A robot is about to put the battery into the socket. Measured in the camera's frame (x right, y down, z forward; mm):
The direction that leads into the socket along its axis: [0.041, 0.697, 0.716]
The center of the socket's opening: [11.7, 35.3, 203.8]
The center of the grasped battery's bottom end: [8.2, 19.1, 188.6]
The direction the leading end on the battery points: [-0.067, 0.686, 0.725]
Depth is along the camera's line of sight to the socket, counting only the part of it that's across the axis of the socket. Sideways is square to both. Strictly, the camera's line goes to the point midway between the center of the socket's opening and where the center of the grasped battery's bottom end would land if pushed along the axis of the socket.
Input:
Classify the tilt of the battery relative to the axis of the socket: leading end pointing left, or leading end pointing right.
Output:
Left
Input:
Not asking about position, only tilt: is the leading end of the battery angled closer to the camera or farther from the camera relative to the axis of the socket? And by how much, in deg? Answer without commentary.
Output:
1° farther
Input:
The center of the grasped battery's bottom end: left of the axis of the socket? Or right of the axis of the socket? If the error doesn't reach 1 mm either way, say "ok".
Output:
Left
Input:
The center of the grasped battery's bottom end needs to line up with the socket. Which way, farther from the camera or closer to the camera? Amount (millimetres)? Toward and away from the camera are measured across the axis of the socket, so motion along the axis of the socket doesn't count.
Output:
0.9 mm closer
